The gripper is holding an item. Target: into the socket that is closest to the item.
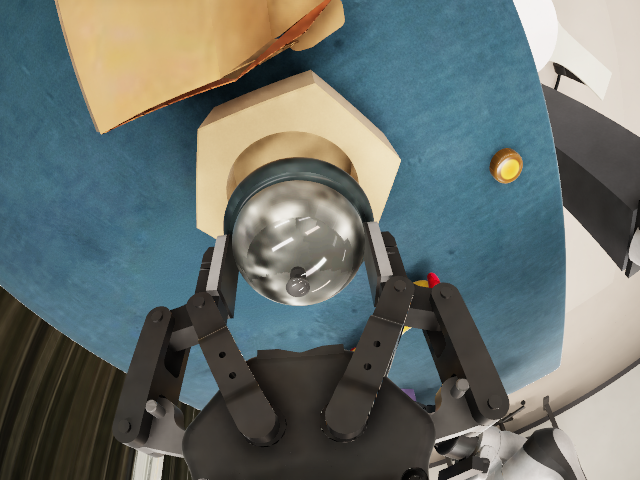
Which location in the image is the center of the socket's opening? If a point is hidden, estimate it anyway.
[292, 194]
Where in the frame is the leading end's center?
[298, 230]
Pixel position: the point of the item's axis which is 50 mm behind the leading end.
[298, 285]
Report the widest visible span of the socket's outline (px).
133 px
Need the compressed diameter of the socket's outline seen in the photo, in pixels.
114 px
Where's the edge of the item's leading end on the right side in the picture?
[373, 228]
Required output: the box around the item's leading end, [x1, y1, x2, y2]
[224, 156, 373, 290]
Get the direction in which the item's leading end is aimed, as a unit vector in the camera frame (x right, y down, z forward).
[-0.05, -0.48, 0.88]
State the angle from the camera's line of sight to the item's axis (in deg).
27 deg
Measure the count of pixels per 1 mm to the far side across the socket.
1.4
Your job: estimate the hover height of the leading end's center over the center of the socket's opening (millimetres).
34.2 mm
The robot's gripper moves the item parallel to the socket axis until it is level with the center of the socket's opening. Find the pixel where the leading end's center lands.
[297, 197]
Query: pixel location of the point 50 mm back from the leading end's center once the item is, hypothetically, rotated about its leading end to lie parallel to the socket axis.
[302, 300]
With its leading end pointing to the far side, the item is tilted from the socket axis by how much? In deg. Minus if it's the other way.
10
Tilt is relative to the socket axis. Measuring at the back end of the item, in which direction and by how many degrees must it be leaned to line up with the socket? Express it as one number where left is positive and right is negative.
-2°
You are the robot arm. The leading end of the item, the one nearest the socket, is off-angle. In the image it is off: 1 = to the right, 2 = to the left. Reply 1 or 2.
1
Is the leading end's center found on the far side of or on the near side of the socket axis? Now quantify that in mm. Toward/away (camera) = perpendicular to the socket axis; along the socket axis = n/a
far side, 2.2 mm
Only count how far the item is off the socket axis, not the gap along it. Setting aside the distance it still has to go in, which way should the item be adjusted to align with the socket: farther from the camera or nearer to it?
Nearer
